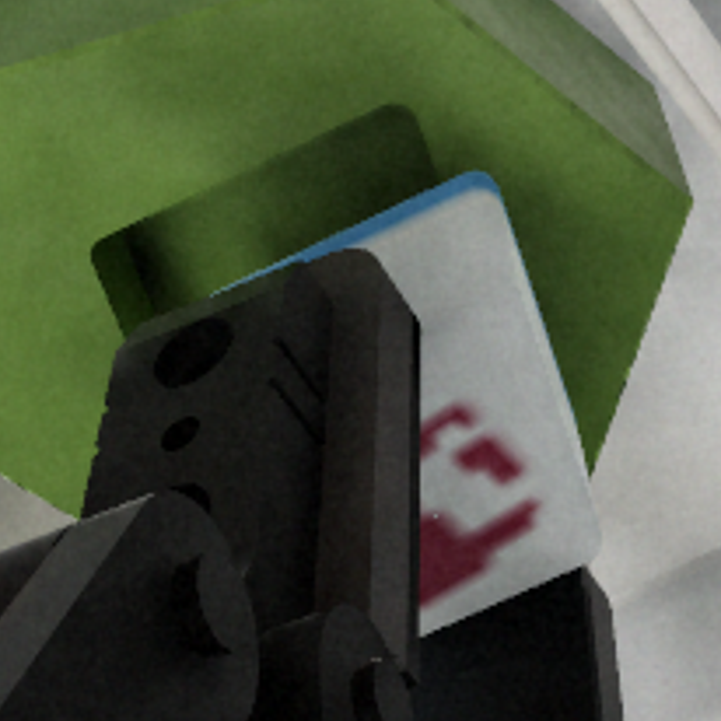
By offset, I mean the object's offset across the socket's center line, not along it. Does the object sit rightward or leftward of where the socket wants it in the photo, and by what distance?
Rightward, 7.3 mm

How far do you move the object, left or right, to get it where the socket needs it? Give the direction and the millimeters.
7.3 mm left

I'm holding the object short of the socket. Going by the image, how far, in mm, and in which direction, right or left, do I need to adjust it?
7.3 mm, left

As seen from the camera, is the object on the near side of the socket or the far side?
far

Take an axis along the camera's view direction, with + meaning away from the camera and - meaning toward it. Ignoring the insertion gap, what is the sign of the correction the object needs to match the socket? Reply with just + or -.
-
